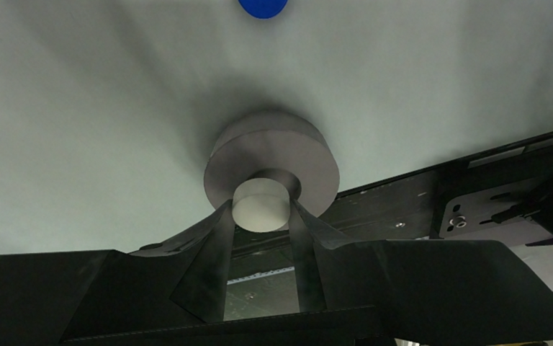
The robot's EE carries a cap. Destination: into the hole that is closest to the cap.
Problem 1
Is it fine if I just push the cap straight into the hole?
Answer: No. Shift the cap 8.6 mm right and 1.8 mm towards the camera. Then guide it straight in.
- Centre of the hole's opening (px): (272, 191)
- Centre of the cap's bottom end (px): (261, 199)
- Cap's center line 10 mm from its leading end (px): (261, 209)
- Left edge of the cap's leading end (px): (233, 199)
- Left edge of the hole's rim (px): (243, 191)
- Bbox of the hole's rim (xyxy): [243, 167, 301, 210]
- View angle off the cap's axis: 45.6 deg
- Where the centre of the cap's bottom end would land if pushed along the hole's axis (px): (261, 192)
